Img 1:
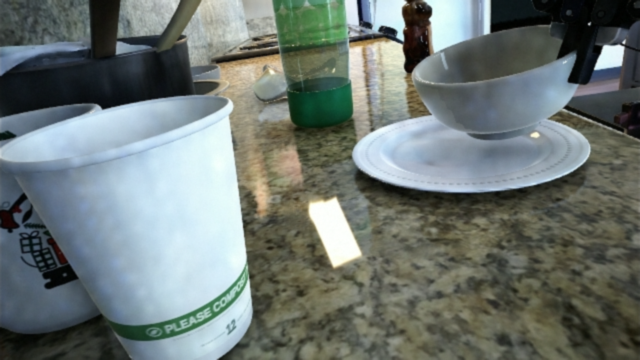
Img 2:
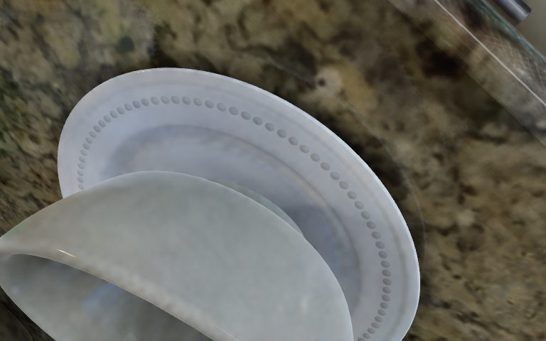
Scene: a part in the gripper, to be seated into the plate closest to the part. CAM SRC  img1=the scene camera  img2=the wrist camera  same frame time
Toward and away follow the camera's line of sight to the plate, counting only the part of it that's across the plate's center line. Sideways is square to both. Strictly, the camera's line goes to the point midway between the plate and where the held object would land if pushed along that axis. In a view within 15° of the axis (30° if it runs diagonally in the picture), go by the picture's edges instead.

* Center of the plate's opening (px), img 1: (466, 143)
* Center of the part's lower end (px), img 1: (501, 124)
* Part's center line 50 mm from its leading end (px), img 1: (495, 68)
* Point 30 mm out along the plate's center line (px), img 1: (465, 109)
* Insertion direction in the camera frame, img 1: [0.14, 0.91, 0.39]
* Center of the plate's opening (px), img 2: (225, 252)
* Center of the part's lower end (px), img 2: (242, 231)
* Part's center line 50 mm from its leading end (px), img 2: (177, 338)
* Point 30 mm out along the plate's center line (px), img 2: (194, 299)
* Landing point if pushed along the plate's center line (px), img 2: (252, 215)
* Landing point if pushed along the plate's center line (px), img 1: (501, 136)

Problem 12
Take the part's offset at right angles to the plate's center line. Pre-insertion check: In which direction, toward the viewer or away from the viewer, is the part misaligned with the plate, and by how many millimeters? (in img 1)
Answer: Away from the viewer, 16.5 mm

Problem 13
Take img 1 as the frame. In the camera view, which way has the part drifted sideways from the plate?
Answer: To the right

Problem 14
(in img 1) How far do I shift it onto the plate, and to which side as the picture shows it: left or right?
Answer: 28.5 mm to the left

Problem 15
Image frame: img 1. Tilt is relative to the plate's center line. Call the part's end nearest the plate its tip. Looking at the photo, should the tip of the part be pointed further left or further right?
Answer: It should be pointed further left.

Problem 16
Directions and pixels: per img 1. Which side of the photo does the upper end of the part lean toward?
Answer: The left.

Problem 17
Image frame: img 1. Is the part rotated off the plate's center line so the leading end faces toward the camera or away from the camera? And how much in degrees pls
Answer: Away, 6.9 degrees
